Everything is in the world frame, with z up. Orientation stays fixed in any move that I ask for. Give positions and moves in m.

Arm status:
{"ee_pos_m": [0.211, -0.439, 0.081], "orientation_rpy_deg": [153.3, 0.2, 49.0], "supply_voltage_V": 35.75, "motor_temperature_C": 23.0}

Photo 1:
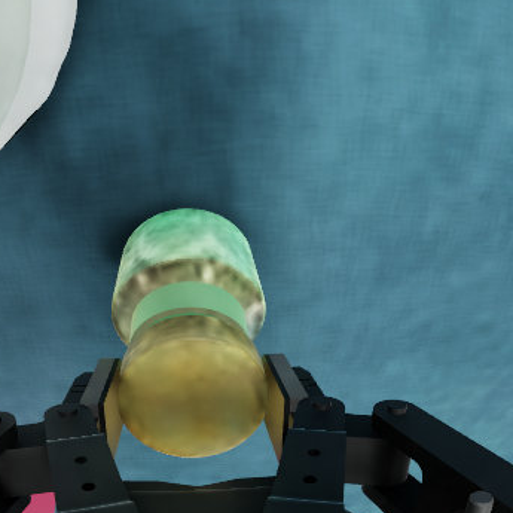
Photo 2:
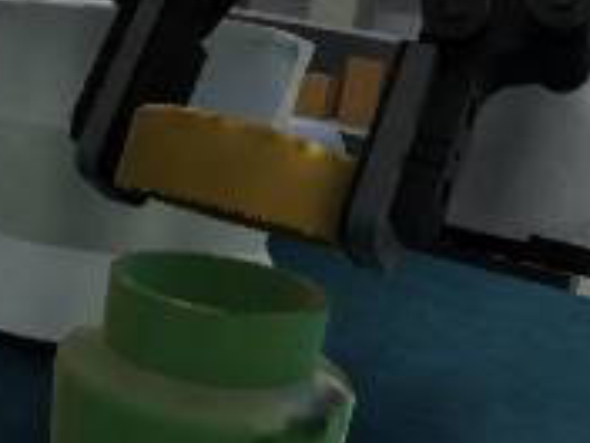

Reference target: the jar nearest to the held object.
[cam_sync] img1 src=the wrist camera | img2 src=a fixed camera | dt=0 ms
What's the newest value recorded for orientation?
[153.3, 0.2, 49.0]

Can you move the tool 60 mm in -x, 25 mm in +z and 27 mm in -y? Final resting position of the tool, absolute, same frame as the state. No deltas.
[0.151, -0.466, 0.106]
